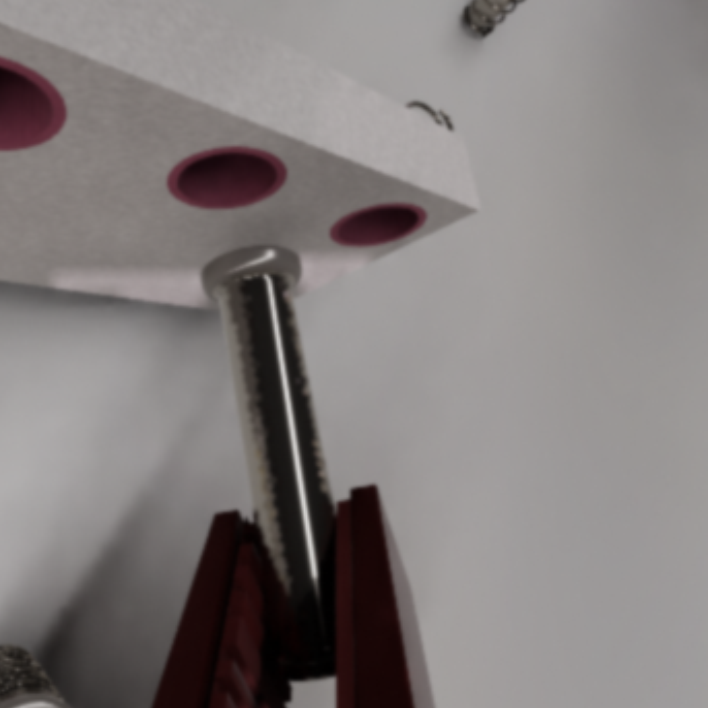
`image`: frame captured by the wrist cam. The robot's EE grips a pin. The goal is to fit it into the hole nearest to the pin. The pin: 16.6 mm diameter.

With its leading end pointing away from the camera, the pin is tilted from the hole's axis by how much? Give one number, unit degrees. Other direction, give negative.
+1
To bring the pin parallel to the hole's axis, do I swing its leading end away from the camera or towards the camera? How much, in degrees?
Towards, 1°
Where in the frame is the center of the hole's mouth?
[227, 180]
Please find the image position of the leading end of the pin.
[249, 266]
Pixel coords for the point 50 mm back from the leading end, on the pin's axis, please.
[308, 592]
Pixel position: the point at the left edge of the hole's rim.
[177, 186]
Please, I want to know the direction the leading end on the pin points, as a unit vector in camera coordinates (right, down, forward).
[-0.17, -0.94, 0.31]
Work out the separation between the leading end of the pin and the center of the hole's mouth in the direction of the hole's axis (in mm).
16.2 mm
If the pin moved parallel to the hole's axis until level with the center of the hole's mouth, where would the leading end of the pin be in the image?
[239, 178]
